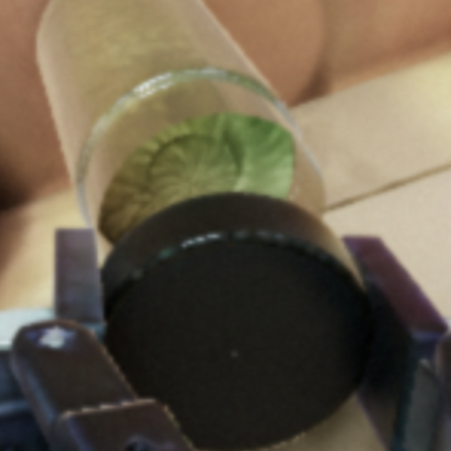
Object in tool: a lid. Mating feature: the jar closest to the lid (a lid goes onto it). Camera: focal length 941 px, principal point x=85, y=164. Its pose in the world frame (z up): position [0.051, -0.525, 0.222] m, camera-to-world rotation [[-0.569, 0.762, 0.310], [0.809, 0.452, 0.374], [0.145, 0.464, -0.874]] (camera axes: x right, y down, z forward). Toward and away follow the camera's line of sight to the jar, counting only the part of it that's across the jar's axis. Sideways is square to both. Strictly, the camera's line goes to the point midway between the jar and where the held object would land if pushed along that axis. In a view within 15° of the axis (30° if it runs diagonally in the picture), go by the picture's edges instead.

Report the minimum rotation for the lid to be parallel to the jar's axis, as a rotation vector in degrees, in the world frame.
[-6, -5, 0]
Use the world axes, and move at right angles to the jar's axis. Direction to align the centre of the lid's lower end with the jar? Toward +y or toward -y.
-y
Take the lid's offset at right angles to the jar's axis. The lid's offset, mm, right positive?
-4.8 mm
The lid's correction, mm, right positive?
4.8 mm
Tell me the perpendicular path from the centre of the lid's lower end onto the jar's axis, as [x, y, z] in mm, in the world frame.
[-9.7, -7.2, 0.0]
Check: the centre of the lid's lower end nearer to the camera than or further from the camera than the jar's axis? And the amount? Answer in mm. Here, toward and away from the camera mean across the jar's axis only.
11.0 mm further
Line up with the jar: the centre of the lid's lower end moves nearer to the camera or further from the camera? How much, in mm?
11.0 mm nearer
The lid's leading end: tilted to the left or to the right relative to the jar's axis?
Right
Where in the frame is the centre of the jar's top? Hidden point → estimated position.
x=194, y=183
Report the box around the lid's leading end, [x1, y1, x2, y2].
[90, 191, 356, 405]
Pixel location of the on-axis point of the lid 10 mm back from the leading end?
x=232, y=343
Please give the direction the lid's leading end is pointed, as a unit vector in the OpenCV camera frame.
[-0.02, -0.48, 0.88]
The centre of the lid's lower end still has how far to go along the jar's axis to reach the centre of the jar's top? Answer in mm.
21.4 mm
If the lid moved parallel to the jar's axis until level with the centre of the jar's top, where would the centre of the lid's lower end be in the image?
x=192, y=238
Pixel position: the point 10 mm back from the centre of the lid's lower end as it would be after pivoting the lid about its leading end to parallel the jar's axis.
x=240, y=342
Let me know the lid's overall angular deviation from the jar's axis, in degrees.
7
